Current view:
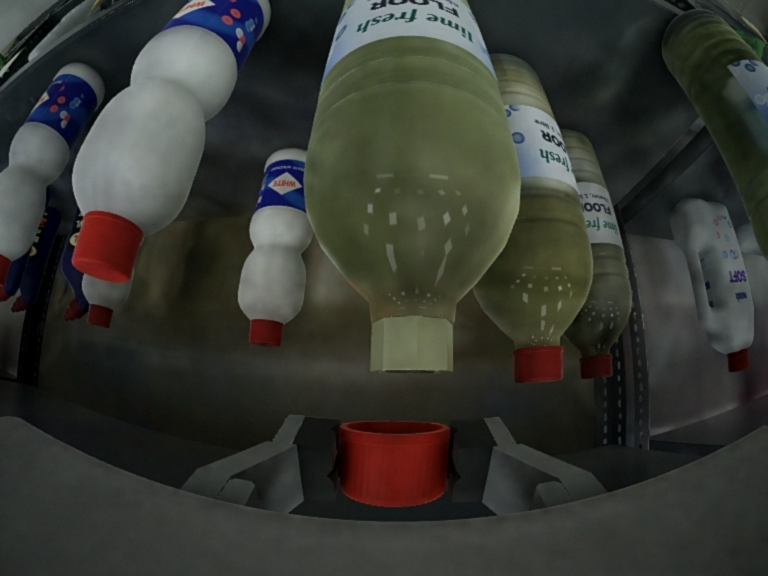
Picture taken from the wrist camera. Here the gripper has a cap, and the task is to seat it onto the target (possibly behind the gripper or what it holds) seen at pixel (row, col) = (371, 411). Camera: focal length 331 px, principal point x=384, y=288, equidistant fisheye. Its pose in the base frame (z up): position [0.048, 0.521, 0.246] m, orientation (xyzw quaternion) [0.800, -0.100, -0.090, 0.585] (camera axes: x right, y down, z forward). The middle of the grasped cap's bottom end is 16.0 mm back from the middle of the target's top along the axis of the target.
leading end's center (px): x=394, y=426
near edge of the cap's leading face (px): x=392, y=435
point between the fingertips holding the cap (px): x=393, y=438
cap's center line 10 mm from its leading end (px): x=393, y=461
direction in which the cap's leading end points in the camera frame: [0.02, -0.96, 0.29]
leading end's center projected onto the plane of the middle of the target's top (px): x=395, y=369

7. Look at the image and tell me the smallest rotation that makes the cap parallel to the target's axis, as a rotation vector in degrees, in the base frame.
[-1, 0, 0]

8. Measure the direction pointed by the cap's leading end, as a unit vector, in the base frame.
[0.00, 0.02, -1.00]

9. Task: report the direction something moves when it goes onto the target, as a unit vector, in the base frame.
[0.00, 0.00, -1.00]

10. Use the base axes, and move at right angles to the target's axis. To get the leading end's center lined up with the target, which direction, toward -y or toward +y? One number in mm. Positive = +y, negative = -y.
-10.4

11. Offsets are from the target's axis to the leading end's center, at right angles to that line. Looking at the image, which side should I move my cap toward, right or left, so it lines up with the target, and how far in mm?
Right, 4.6 mm

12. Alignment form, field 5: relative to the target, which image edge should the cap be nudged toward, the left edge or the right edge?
Right edge

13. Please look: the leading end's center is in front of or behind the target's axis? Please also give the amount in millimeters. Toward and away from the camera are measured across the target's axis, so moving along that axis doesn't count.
Hard to tell from this view: somewhere between 14.0 mm in front and 8.0 mm behind. I'd look again from closer, or from another side.
